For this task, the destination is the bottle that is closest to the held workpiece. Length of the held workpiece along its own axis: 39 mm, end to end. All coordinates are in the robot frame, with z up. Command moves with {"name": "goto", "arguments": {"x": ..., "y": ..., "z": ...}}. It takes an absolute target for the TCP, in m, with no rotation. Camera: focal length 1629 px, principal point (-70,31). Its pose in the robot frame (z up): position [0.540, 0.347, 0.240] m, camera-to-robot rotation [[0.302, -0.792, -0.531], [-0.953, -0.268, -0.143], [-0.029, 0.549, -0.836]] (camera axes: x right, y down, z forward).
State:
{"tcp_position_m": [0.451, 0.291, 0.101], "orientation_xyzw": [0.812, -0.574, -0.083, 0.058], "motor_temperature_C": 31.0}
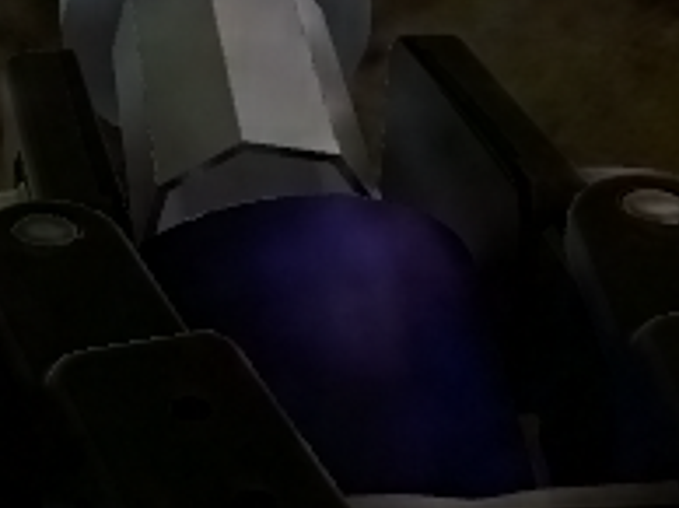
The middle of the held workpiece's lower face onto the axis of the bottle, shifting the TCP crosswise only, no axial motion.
{"name": "goto", "arguments": {"x": 0.453, "y": 0.293, "z": 0.101}}
